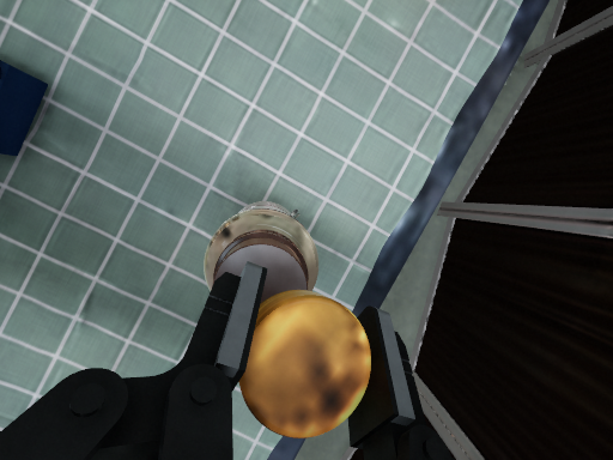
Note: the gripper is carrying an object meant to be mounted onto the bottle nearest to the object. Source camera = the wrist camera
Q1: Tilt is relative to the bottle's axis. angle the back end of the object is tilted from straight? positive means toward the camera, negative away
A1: +11.4°
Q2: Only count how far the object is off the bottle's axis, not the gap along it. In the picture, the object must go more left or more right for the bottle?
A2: More left
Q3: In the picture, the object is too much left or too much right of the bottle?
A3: Too much right
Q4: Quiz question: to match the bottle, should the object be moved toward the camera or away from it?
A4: Toward it
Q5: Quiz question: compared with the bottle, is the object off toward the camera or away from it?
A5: Away from it
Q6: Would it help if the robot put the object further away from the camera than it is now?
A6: No
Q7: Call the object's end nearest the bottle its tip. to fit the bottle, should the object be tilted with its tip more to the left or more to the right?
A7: right
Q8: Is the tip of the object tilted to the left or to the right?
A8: The tip is tilted to the left.
